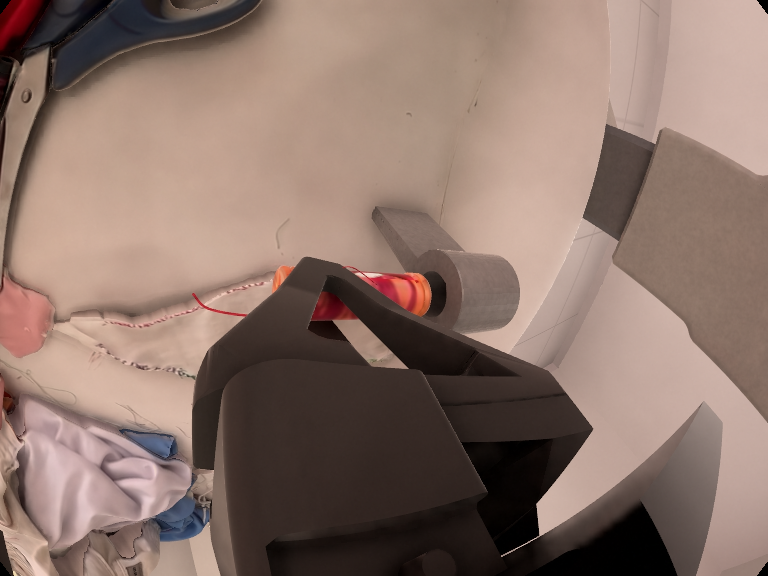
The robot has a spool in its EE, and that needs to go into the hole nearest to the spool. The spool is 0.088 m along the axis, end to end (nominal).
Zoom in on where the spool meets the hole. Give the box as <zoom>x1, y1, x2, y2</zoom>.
<zoom>290, 220, 490, 420</zoom>
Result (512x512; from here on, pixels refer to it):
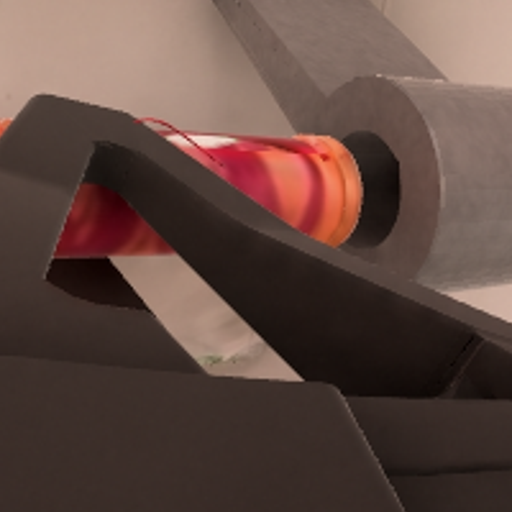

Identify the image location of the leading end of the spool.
[326, 193]

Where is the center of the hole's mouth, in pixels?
[362, 189]

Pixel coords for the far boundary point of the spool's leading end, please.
[290, 194]

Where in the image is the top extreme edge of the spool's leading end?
[326, 136]

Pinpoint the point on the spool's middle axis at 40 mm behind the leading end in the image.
[106, 191]

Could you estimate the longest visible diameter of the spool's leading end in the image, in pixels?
115 px

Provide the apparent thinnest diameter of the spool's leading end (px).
75 px

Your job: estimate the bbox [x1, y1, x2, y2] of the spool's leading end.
[291, 136, 366, 251]

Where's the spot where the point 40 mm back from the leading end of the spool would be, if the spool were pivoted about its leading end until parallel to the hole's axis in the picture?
[96, 199]

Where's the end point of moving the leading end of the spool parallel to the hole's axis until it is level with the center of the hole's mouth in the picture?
[361, 192]

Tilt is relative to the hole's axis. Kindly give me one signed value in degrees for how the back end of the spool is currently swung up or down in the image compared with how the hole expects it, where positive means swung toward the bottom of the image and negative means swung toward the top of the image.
-2°

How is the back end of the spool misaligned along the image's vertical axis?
Tilted up

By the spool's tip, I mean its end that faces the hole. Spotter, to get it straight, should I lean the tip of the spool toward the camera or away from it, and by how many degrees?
Toward the camera, 5°

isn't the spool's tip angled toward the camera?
no
